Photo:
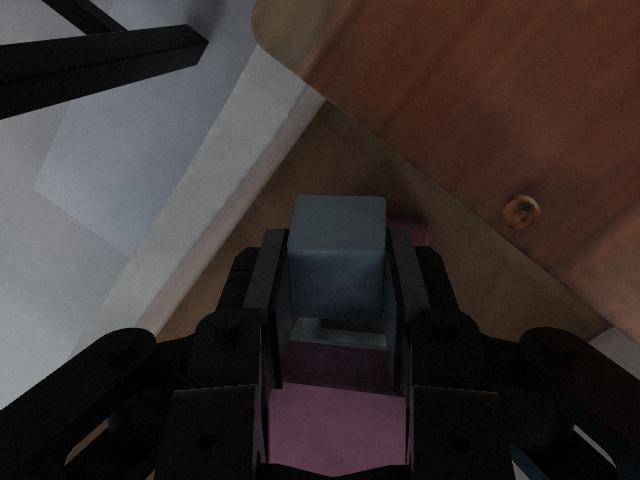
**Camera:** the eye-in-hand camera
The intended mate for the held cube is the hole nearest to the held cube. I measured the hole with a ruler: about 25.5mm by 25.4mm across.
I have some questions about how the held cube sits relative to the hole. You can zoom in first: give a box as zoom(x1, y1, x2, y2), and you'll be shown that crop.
zoom(200, 110, 460, 370)
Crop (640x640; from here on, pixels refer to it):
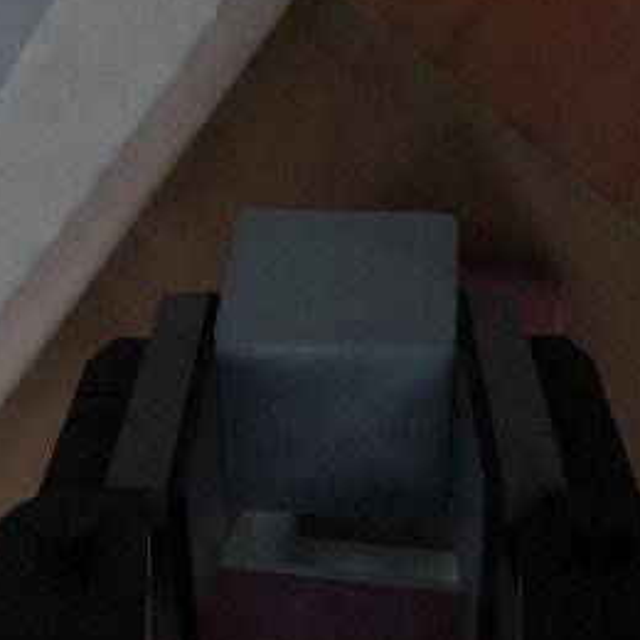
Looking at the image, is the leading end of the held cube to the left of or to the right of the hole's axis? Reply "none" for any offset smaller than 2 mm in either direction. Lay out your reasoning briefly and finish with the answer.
Leading end at (343, 441), hole at (370, 505)
Gap along the axis ≈ 8.4 mm
Pushed straight in, it lands at (344, 503)
Its miss has a component of 25.2 px left
Scale that way ≈ 8.54 px/mm
Offset = 25.2 / 8.54 = 3.0 mm
=> Left
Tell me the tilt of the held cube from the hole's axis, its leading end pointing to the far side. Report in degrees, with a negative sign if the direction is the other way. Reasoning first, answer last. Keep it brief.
If it were straight, the held cube would be seen about 60° from end-on
It's seen about 46° from end-on
Its tail end leans 60 - 46 = 14° to the near side, so its leading end points to the far side
=> 14
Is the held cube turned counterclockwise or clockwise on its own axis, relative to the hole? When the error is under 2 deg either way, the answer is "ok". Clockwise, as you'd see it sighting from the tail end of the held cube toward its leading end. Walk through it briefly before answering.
Across its leading end, its midline runs from (239, 436) to (448, 445)
Matched to the hole, that would run from (242, 427) to (447, 454)
So it's rolled about 7° counterclockwise
=> Counterclockwise
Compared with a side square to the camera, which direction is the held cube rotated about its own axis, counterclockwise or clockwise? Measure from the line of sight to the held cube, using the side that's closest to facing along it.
Clockwise
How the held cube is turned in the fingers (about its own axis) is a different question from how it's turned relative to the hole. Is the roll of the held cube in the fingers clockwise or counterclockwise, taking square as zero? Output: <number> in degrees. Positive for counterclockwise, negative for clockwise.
-4
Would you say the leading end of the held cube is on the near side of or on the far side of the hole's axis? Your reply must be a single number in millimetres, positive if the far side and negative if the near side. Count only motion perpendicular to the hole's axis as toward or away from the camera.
0.6
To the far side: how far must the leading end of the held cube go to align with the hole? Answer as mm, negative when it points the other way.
-0.6
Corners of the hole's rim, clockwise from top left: (289, 441), (489, 458), (467, 582), (236, 558)
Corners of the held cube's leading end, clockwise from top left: (252, 368), (448, 375), (448, 524), (225, 513)
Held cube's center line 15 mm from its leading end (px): (341, 340)
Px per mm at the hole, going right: 8.6
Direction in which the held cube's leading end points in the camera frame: [0.04, 0.78, 0.62]
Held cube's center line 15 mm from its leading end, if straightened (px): (340, 322)
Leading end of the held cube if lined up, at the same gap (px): (369, 443)
